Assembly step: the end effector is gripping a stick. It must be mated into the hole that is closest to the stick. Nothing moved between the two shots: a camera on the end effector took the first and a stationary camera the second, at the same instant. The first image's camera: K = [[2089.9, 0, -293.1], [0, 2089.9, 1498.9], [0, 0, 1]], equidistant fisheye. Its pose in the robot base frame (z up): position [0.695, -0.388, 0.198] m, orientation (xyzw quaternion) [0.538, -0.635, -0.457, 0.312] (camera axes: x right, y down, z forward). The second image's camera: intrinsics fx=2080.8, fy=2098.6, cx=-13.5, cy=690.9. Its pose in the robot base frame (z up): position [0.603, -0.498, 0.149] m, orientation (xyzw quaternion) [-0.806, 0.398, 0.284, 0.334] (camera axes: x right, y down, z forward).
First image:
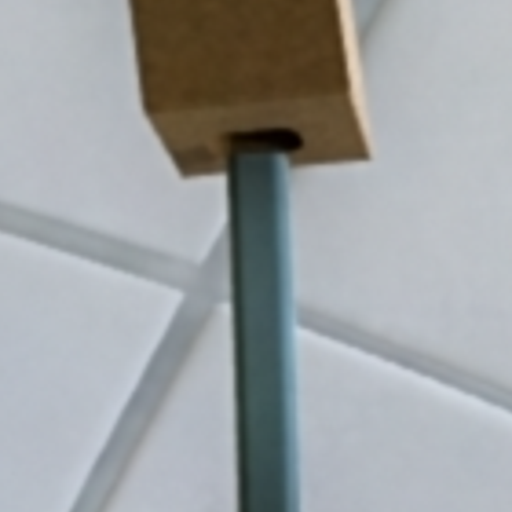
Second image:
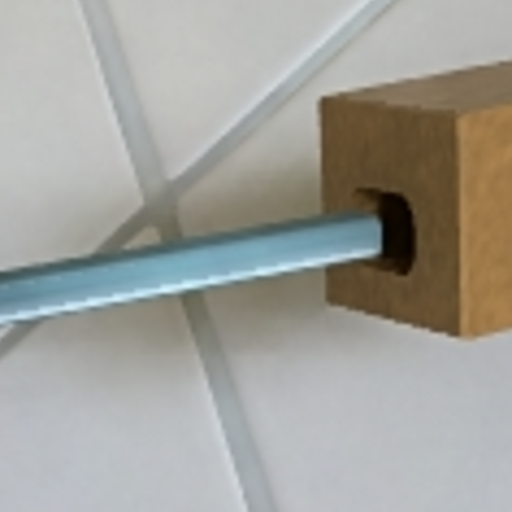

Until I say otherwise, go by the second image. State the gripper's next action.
Swing the stick's back end 3° nearer to the camera, pivoting on its leading end. Then guide it straight in.
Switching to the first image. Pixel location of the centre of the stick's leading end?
[256, 160]
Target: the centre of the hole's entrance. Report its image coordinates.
[255, 143]
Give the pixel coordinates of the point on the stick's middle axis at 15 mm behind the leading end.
[264, 348]
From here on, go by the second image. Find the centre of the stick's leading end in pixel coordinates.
[363, 233]
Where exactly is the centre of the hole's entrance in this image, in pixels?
[382, 230]
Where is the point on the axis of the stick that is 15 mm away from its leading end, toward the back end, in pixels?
[151, 271]
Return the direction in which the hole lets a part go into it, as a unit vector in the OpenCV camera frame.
[0.89, -0.26, 0.37]
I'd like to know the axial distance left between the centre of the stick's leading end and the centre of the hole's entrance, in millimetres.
1.4
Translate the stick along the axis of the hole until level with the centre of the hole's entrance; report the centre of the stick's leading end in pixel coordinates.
[381, 229]
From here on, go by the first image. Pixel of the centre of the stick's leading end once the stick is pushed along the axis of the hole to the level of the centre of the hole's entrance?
[254, 142]
